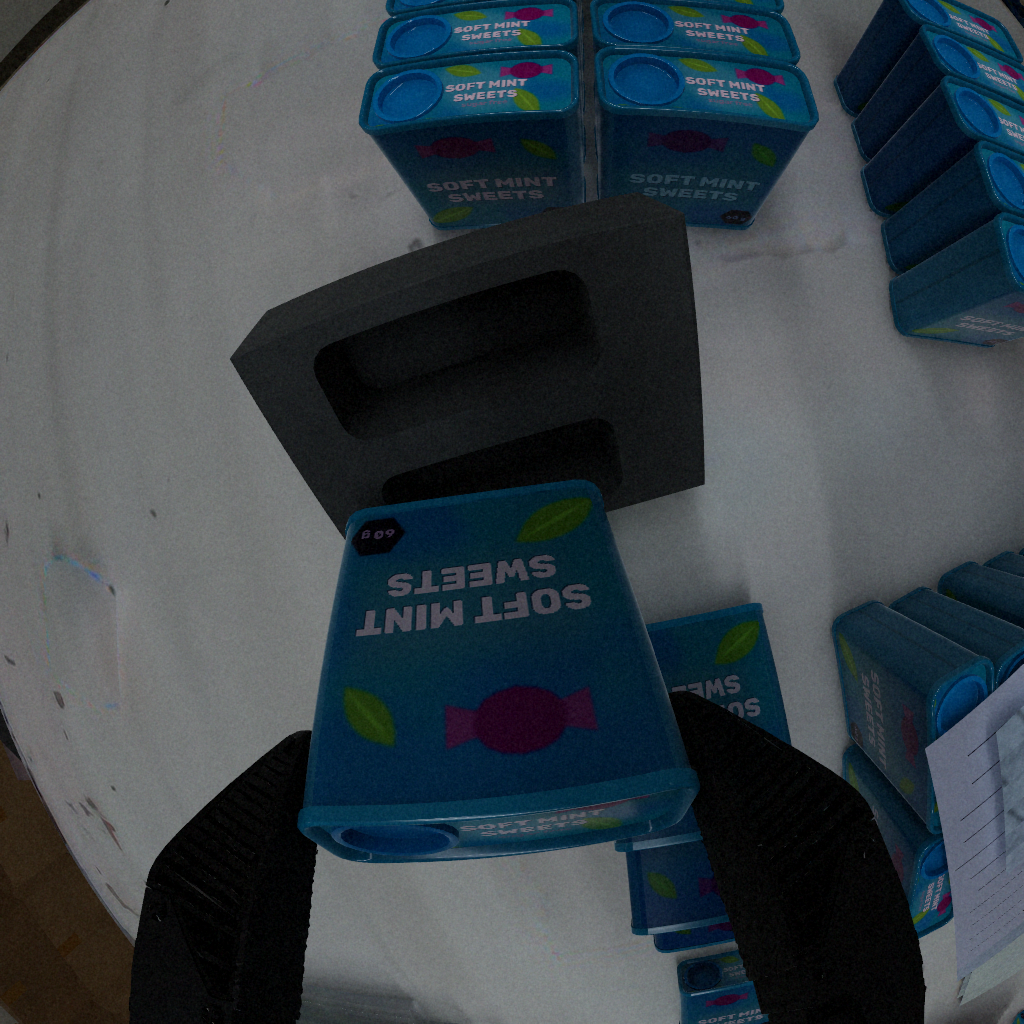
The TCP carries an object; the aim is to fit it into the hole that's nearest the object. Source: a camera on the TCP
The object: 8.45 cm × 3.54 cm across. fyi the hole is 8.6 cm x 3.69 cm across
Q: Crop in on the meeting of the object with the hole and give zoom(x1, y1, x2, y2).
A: zoom(210, 320, 830, 940)
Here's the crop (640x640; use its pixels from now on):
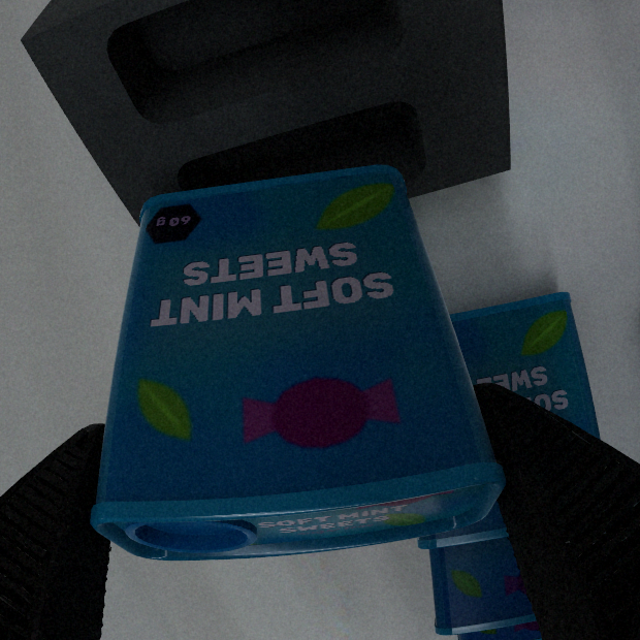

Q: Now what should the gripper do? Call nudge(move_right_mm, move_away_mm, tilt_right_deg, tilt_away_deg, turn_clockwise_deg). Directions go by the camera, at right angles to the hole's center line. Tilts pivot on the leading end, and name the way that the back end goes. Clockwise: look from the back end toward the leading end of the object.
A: nudge(11.7, -2.5, 1, 4, -10)

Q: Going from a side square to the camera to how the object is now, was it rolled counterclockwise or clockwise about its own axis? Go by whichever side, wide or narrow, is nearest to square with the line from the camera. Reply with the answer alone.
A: Counterclockwise
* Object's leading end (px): (275, 222)
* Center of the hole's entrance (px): (303, 171)
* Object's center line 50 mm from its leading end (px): (284, 350)
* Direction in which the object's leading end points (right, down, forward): [-0.10, -0.63, 0.77]
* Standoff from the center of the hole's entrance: 2.07 cm
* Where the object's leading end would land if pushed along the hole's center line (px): (271, 181)
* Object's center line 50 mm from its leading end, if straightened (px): (288, 356)
